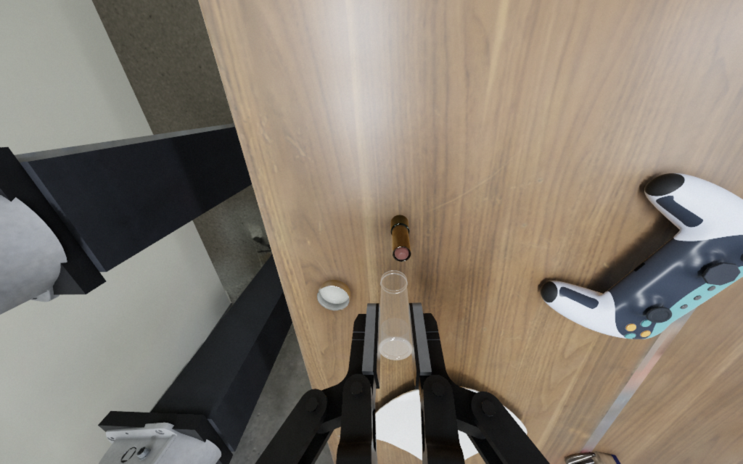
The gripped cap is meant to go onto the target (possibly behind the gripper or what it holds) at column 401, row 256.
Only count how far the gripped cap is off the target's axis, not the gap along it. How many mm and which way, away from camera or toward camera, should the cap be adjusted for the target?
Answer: 2 mm away from the camera.

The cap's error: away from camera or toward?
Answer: Toward the camera.

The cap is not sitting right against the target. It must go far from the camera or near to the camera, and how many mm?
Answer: Far from the camera, by 2 mm.

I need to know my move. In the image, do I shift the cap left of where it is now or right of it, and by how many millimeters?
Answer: Right of it, 7 mm
